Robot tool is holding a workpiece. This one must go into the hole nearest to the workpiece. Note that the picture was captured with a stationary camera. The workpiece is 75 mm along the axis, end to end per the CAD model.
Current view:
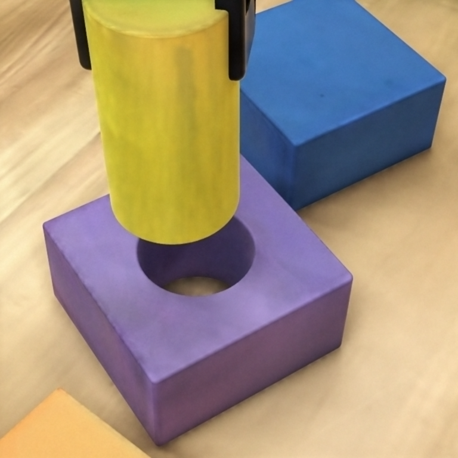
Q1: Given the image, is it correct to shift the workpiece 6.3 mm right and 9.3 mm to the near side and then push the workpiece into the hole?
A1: Not yet. That move goes the wrong way. Shift the workpiece 6.3 mm right and 9.3 mm to the far side. Then guide it straight in.
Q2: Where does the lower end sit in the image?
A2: (175, 197)
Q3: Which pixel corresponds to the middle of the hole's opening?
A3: (196, 249)
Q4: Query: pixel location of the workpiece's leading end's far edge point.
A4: (175, 151)
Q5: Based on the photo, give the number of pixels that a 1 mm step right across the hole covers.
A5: 3.0
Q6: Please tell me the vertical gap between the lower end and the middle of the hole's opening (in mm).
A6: 35.0 mm
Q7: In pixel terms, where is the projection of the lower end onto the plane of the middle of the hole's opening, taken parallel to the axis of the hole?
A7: (177, 271)
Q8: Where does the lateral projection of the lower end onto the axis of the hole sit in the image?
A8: (195, 174)
